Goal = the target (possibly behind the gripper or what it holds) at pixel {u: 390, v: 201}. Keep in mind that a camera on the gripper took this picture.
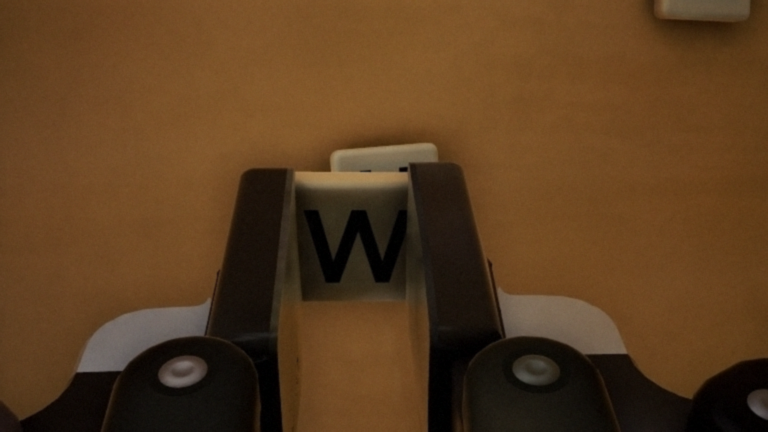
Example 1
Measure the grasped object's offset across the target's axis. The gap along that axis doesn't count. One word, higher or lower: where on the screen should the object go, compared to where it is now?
higher

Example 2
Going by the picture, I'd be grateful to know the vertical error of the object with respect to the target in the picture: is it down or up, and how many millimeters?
Down, 1 mm

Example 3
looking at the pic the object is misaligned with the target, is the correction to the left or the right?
to the right

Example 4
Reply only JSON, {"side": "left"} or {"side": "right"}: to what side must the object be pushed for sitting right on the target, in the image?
{"side": "right"}

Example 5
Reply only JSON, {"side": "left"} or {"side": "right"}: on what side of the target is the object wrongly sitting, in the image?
{"side": "left"}

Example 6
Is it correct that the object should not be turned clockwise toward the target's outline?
Yes

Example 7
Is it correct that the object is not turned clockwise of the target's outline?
No

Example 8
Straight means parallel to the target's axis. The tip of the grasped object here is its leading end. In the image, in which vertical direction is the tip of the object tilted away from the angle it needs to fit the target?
Up

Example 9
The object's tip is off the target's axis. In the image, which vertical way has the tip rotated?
Up

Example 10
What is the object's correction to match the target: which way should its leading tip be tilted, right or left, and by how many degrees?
Left, 10 degrees

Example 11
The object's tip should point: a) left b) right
a

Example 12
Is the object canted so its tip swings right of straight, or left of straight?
Right
